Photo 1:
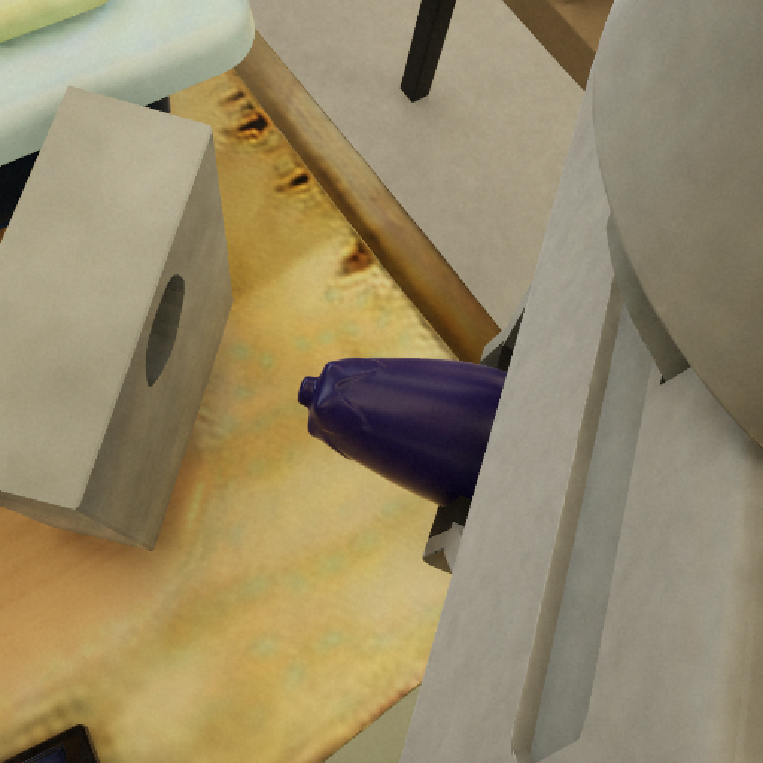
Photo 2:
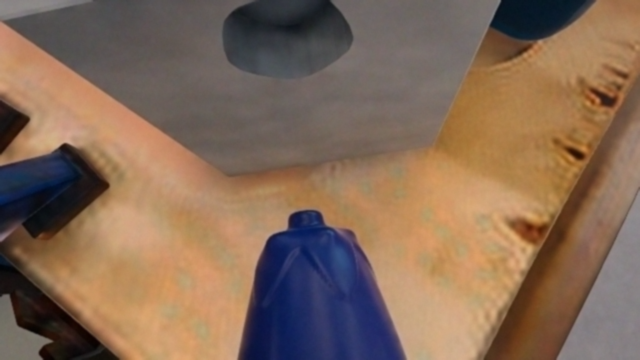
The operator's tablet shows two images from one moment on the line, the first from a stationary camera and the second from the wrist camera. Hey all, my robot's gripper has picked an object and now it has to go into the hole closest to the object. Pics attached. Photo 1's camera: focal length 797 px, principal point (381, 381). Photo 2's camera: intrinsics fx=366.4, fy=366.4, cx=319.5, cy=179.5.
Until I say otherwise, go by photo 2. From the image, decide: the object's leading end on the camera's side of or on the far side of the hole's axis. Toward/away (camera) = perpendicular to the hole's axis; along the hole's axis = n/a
Far side
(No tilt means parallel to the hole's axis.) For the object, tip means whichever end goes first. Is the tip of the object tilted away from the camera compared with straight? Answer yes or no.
no
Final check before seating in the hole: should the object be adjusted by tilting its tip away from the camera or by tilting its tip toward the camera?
It should be adjusted by tilting its tip 3° away from the camera.
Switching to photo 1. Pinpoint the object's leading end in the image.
(299, 388)
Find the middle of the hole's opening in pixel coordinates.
(165, 329)
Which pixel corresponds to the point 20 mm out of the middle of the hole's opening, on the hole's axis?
(253, 352)
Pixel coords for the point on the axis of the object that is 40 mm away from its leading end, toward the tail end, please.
(458, 433)
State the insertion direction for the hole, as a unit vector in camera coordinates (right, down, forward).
[-0.97, -0.26, -0.06]
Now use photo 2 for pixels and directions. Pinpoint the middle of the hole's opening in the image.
(287, 43)
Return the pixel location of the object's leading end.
(304, 210)
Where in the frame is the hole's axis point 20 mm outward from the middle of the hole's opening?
(297, 137)
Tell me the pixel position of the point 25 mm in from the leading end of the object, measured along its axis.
(318, 340)
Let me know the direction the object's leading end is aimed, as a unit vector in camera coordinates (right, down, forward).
[-0.11, -0.97, 0.22]
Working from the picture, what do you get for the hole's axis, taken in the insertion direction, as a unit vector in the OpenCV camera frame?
[-0.11, -0.96, 0.27]
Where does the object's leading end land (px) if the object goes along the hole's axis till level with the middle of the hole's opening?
(290, 76)
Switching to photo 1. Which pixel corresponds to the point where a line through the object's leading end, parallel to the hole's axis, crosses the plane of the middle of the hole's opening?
(169, 354)
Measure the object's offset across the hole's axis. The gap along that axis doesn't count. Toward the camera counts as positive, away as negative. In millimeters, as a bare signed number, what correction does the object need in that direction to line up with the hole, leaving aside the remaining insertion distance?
10.7
